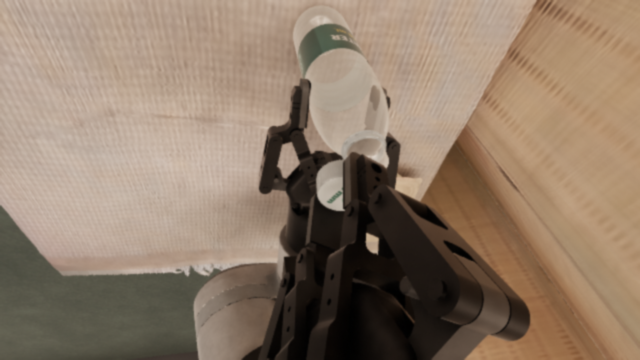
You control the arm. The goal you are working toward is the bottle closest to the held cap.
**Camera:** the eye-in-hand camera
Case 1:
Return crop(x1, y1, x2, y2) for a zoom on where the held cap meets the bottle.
crop(250, 70, 410, 230)
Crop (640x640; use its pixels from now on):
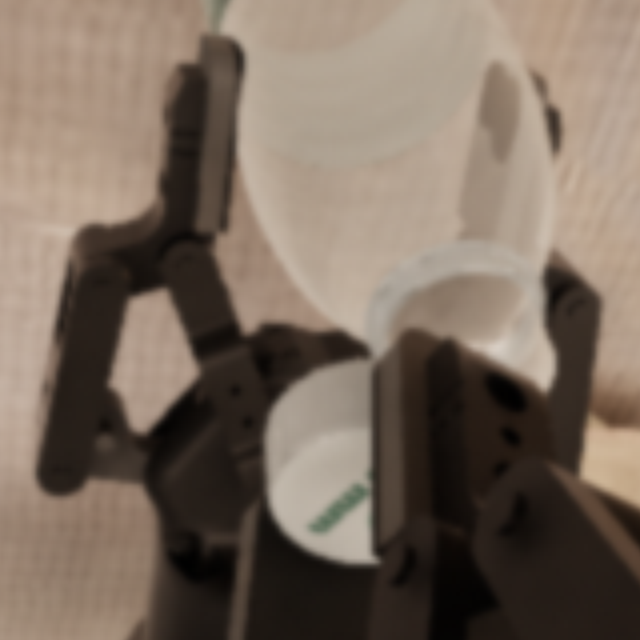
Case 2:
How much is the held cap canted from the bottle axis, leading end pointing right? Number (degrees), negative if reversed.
7.8
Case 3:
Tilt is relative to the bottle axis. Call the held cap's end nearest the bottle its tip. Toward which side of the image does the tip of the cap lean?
Right
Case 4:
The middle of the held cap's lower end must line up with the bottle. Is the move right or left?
right
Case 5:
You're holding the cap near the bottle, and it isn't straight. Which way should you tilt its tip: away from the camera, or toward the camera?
toward
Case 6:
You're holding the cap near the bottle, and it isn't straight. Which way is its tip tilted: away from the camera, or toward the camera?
away
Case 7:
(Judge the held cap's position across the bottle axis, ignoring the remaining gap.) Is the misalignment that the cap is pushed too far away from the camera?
No
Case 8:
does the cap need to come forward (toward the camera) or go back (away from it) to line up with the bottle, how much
back, 16 mm
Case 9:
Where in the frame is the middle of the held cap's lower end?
(370,434)
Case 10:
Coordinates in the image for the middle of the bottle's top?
(479,380)
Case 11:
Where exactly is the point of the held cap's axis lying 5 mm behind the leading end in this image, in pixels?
(371,459)
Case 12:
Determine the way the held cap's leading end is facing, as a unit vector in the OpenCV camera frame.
[0.01, -0.72, 0.70]
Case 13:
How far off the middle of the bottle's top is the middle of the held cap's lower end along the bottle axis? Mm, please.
19 mm
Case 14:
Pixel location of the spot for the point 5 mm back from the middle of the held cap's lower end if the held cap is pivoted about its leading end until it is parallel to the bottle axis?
(376,459)
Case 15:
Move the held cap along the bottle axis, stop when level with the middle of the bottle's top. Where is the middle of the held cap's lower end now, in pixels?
(347,348)
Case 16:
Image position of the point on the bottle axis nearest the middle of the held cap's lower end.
(510,464)
